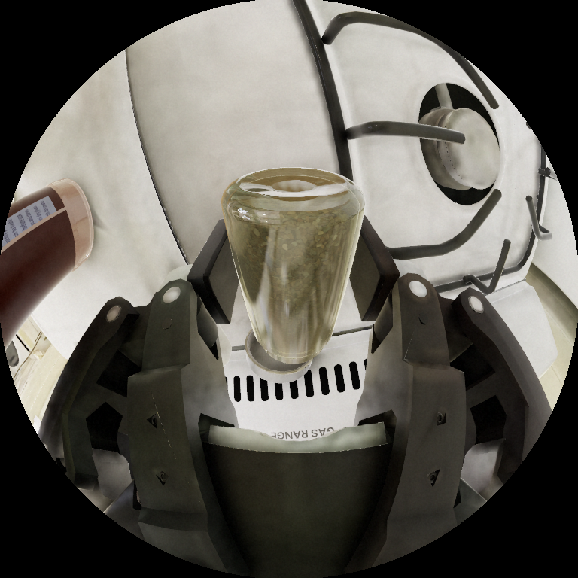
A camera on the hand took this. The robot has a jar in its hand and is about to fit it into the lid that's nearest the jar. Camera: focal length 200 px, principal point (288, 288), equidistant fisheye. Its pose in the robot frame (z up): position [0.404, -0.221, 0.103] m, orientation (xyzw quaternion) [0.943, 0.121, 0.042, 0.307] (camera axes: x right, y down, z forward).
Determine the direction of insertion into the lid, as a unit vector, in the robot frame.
[0.14, -0.99, 0.01]
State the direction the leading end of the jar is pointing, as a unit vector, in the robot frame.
[0.26, -0.95, -0.19]
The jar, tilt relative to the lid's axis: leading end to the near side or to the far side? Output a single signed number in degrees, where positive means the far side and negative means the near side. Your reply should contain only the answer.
12
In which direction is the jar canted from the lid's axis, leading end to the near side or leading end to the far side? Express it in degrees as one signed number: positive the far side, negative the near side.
12
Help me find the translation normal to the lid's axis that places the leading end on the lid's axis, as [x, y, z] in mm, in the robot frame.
[-6.3, -0.9, -0.1]
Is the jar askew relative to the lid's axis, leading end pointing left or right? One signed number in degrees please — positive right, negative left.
6
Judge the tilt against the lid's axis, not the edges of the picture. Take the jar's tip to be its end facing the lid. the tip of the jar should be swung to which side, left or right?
left
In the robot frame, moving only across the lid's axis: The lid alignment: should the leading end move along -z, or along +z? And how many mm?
-z, 0.1 mm
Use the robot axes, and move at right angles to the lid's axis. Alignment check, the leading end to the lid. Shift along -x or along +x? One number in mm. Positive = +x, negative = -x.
-6.3
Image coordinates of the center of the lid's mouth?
(281, 343)
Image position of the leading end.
(293, 333)
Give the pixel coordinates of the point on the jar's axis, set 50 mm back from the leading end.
(293, 271)
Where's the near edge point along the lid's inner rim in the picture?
(275, 370)
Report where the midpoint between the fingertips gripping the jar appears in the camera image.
(292, 232)
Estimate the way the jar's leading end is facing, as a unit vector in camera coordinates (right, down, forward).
[0.01, 0.68, 0.73]
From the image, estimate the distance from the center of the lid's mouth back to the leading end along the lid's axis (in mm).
11.0 mm
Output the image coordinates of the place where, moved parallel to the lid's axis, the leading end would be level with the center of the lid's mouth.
(291, 344)
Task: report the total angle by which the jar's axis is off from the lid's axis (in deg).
14 deg
